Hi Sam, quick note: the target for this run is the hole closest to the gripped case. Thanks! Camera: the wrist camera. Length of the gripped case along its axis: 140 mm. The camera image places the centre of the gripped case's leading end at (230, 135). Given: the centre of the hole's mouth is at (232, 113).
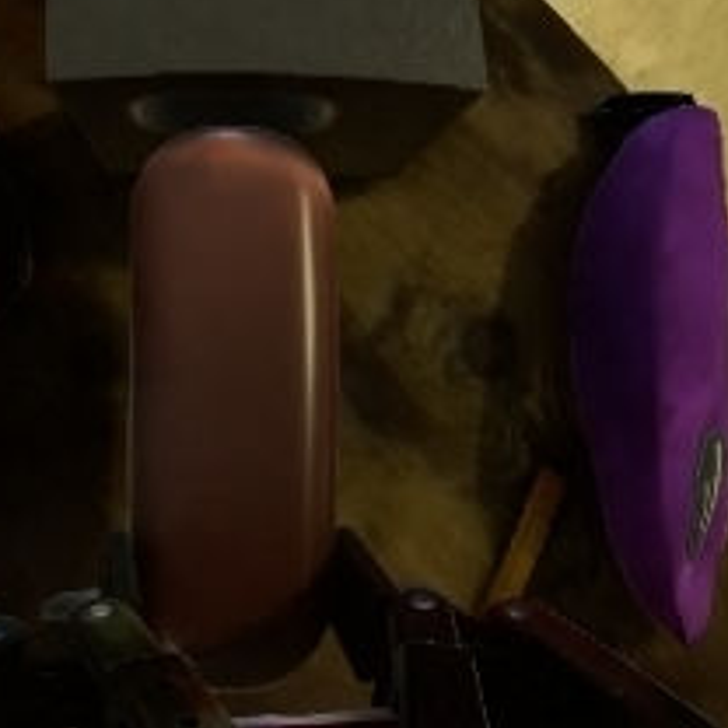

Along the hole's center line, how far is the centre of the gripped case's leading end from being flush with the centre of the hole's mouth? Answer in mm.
11.0 mm
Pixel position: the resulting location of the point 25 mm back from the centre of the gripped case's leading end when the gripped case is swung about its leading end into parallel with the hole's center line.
(232, 228)
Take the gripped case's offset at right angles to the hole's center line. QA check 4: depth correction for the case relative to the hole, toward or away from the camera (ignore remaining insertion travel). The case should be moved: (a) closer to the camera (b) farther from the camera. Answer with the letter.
b
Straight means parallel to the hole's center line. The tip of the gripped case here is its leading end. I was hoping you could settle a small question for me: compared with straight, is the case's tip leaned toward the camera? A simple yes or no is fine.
No
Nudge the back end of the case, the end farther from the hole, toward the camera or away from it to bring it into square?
Away from it
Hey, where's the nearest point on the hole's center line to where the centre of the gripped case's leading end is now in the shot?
(233, 150)
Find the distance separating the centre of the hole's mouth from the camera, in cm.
20.5 cm
